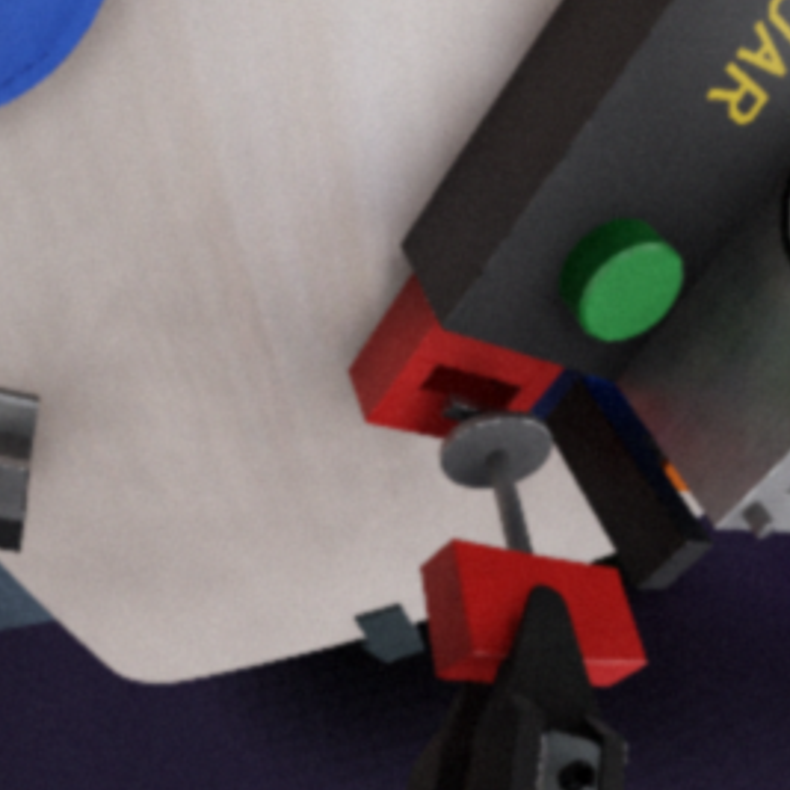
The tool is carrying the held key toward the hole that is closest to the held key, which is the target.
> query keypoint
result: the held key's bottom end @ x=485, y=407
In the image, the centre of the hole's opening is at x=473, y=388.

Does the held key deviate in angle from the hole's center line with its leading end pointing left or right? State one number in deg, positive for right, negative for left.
+10
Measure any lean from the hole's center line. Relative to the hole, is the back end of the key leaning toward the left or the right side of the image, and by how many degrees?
Toward the left side, 10 degrees
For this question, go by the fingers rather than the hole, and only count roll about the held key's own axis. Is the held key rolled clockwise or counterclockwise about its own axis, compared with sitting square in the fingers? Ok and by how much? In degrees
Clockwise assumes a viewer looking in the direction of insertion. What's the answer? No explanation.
6 degrees clockwise
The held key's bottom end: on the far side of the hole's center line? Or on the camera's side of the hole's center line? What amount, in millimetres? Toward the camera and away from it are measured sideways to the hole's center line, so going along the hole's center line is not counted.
3 mm to the far side
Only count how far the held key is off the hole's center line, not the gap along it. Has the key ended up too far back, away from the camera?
Yes
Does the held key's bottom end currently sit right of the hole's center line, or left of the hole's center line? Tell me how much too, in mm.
0 mm
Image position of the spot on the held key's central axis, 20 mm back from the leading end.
x=501, y=474
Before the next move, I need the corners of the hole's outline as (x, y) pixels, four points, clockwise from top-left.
x=437, y=364, x=523, y=387, x=505, y=409, x=420, y=388
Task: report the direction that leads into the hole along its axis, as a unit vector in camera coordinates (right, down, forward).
[-0.31, -0.58, 0.75]
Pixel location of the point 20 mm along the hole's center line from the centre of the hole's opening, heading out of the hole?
x=504, y=448
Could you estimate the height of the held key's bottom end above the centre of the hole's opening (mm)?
5
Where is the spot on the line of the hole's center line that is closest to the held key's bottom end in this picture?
x=480, y=401
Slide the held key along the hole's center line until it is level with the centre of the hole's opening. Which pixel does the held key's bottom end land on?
x=478, y=394
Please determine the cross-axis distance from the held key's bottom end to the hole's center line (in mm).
3
